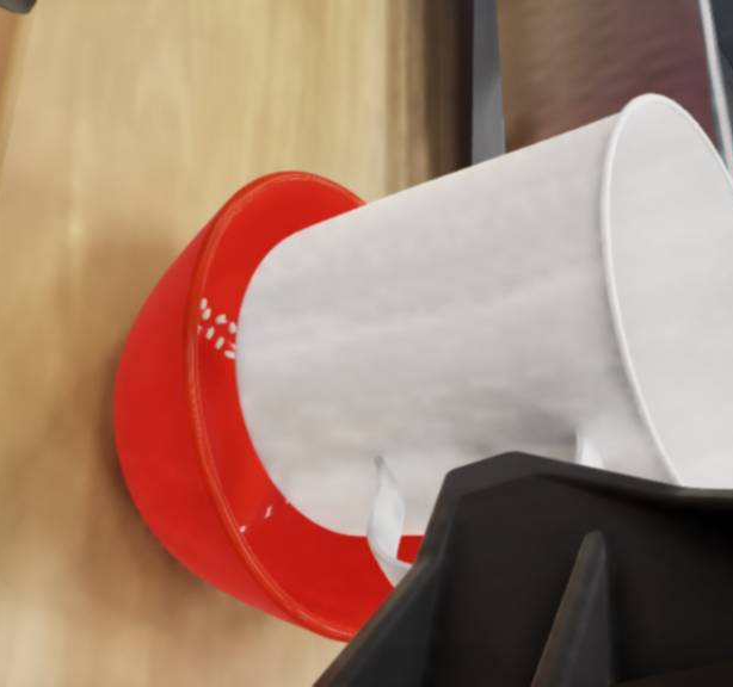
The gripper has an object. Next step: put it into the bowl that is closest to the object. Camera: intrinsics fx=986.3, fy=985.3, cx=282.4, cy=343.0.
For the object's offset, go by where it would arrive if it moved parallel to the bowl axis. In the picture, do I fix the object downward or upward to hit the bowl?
Fix it downward in the picture.
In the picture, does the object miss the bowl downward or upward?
It misses upward in the picture.
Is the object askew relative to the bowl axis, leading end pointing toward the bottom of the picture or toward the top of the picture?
Up
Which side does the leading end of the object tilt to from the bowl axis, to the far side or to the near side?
Far side
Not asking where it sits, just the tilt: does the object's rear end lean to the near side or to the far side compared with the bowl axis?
Near side
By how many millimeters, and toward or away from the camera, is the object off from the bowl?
15.2 mm toward the camera.
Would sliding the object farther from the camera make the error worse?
No
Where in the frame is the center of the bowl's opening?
x=350, y=400
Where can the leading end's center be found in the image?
x=336, y=381
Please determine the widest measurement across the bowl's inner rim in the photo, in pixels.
451 px
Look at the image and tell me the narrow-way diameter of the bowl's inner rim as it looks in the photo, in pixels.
250 px
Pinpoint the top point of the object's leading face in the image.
x=306, y=236
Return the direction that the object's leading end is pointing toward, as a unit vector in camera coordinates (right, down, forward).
[-0.73, 0.18, 0.66]
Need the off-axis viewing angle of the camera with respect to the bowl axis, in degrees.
56°
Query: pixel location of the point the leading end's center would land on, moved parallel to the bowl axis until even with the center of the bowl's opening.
x=308, y=387
